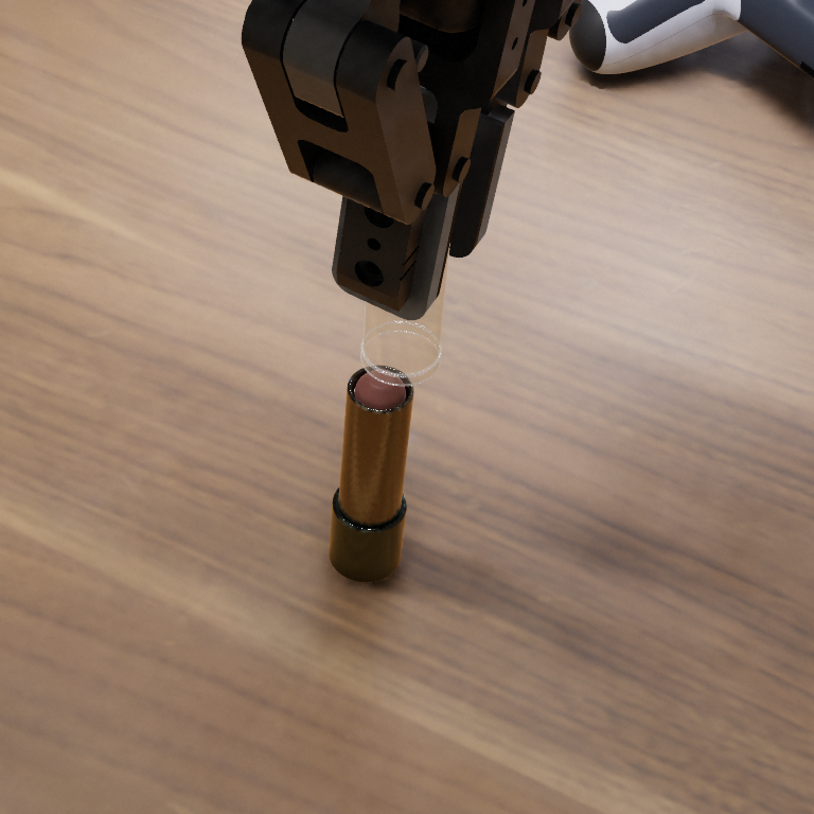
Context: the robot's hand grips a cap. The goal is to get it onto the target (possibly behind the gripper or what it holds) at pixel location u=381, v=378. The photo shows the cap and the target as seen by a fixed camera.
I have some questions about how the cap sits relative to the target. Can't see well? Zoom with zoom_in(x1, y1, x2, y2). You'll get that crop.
zoom_in(350, 300, 460, 410)
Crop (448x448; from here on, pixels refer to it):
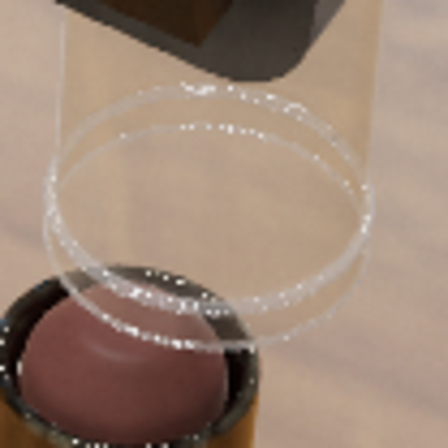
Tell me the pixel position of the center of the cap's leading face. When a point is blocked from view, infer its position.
(206, 237)
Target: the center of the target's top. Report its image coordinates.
(130, 318)
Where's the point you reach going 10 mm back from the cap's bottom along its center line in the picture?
(217, 103)
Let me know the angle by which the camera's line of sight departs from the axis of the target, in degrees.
45
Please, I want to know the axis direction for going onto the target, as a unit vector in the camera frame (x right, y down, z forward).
[-0.08, 0.70, 0.71]
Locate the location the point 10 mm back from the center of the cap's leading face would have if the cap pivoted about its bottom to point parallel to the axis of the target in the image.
(220, 105)
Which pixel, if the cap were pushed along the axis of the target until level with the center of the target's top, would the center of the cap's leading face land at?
(204, 260)
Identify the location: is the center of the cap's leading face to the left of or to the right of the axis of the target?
right
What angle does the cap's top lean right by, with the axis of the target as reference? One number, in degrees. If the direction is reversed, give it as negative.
-1
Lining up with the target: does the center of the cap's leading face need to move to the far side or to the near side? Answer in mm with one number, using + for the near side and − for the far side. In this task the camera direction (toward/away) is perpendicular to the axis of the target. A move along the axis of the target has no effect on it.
5.1
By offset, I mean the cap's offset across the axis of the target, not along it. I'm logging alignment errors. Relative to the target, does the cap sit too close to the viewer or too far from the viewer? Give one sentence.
It sits too far from the viewer.
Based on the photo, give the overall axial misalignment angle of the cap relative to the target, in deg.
1
